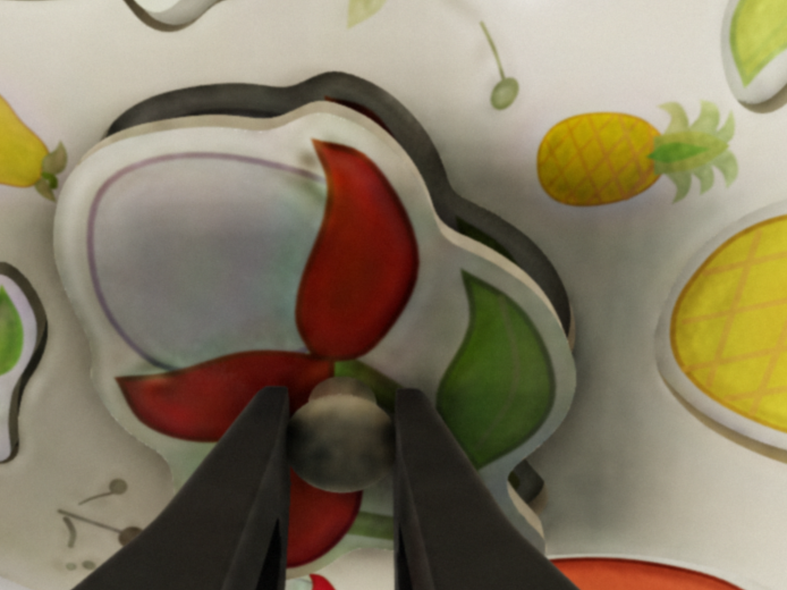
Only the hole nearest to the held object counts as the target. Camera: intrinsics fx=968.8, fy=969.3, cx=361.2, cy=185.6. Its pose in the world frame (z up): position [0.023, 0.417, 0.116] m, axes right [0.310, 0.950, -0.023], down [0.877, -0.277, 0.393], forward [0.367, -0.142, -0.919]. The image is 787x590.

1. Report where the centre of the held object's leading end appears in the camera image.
[333, 362]

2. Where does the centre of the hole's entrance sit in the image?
[343, 327]

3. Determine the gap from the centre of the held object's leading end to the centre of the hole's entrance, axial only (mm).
8.5 mm

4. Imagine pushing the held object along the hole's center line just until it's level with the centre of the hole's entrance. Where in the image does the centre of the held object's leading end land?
[337, 325]

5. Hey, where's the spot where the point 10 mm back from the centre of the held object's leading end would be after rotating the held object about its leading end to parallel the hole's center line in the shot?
[329, 411]

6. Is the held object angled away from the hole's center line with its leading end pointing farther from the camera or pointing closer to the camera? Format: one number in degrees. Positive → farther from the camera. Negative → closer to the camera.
-1

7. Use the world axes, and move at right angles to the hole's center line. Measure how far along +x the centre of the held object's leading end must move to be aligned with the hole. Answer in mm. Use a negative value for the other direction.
0.6

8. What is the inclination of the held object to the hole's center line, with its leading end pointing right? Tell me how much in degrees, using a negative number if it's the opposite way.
-1

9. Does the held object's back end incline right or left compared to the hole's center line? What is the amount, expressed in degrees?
right, 1 degree

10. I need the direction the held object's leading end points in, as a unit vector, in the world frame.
[-0.03, -0.01, -1.00]

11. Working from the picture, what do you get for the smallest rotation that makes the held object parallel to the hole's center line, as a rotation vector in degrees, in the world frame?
[1, -2, 0]

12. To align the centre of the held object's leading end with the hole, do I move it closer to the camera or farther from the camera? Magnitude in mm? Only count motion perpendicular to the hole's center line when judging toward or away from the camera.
farther, 0.3 mm

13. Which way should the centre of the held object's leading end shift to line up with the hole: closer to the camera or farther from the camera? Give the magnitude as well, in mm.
farther, 0.3 mm

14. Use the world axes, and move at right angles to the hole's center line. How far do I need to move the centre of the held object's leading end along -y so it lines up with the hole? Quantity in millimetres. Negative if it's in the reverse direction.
-0.6

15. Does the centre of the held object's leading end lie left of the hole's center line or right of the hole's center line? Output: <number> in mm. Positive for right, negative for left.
-0.8

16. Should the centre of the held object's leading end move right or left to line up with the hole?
right
